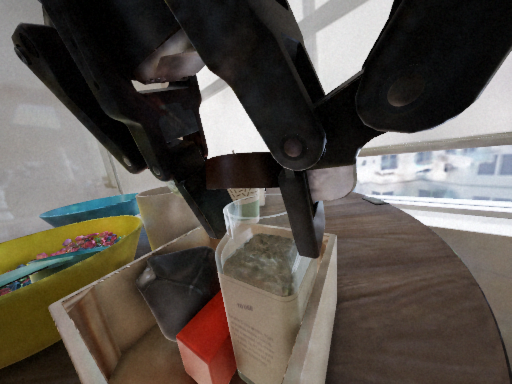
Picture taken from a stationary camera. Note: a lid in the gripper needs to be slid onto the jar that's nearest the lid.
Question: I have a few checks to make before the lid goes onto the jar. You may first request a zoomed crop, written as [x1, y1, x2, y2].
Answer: [160, 90, 350, 280]
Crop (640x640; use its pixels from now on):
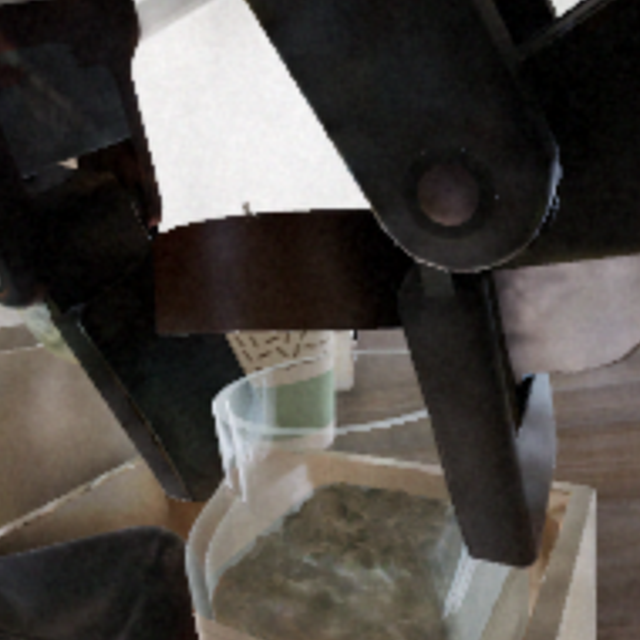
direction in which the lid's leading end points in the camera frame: [0.02, 1.00, 0.03]
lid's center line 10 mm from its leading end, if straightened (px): [312, 257]
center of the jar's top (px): [344, 383]
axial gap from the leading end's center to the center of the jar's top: 8.8 mm
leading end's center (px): [321, 329]
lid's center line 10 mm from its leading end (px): [319, 257]

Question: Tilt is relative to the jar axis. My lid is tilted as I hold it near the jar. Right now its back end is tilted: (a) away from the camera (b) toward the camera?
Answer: a

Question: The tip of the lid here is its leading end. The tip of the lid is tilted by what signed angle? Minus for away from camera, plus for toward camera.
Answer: +11°
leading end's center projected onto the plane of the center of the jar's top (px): [328, 389]
